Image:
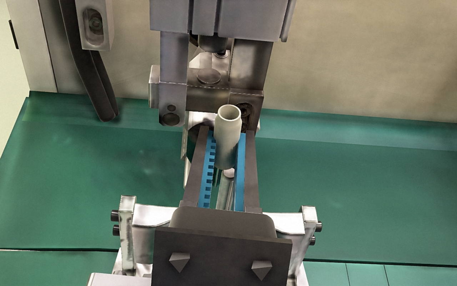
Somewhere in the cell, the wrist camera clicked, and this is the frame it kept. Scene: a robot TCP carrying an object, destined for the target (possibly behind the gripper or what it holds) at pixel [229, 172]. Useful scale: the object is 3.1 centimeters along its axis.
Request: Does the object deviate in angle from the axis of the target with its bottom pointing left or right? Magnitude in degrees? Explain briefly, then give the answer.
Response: Bottom at (223, 160)
30 mm back along its center line: (229, 113)
If it were straight, that would be at (231, 112)
The difference has a component of 2.2 px left
At about 2.52 px/mm, that's 2.2 / 2.52 = 0.9 mm
Its upper end leans asin(0.9 / 30) = 2° that way, so its bottom points right
Answer: 2 degrees right
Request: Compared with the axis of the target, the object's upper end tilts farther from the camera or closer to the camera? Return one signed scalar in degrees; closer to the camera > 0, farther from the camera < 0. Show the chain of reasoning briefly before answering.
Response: If it were straight, the object would be seen about 40° from end-on
It's seen about 39° from end-on
Its upper end leans 40 - 39 = 1° closer to the camera, so its bottom points farther from the camera
Answer: 1
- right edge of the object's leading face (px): (235, 162)
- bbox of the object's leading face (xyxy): [211, 151, 235, 170]
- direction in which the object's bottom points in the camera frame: [-0.08, 0.65, 0.75]
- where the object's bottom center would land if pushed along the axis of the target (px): (222, 168)
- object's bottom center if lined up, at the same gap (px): (231, 164)
